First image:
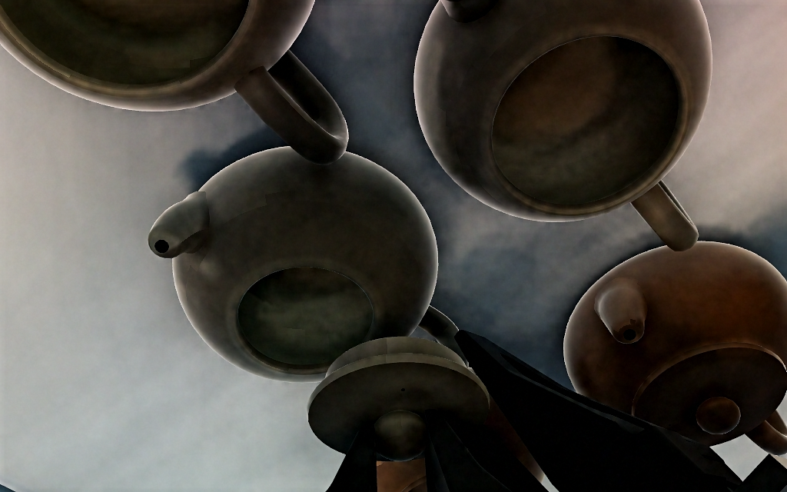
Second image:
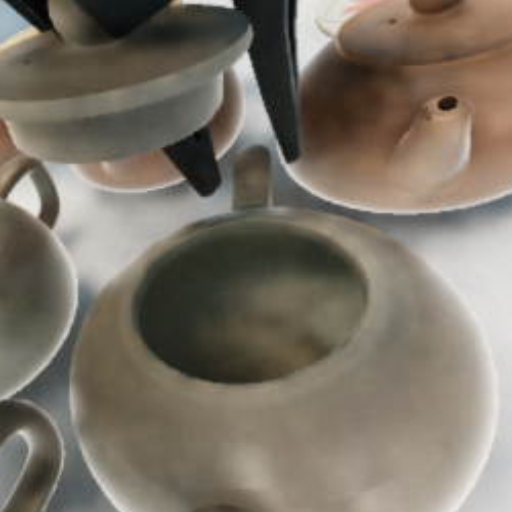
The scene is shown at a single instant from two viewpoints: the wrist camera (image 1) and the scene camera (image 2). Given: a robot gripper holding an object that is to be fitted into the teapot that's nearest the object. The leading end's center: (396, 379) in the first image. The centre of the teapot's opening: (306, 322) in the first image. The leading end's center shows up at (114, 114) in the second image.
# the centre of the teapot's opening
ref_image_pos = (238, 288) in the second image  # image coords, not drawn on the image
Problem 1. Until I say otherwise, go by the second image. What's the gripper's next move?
Tilt the object's tail end 7.3 degrees left and 2.2 degrees towards the camera, pivoting on its leading end. Move the object 14.0 mm right and 20.1 mm towards the camera. Then guide it straight in.

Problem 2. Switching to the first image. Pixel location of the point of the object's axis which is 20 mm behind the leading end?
(401, 451)

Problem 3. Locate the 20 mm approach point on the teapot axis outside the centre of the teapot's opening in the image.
(304, 373)

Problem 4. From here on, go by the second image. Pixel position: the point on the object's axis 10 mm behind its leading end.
(103, 48)

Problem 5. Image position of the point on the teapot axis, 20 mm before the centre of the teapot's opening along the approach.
(226, 197)

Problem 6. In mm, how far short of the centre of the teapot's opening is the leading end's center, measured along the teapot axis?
28.8 mm

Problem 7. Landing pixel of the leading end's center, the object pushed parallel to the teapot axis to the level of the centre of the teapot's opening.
(153, 240)

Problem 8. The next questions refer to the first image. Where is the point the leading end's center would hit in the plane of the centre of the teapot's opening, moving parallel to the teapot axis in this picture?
(389, 304)

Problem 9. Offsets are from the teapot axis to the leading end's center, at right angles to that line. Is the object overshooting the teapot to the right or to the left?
right

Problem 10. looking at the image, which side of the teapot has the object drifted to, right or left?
right
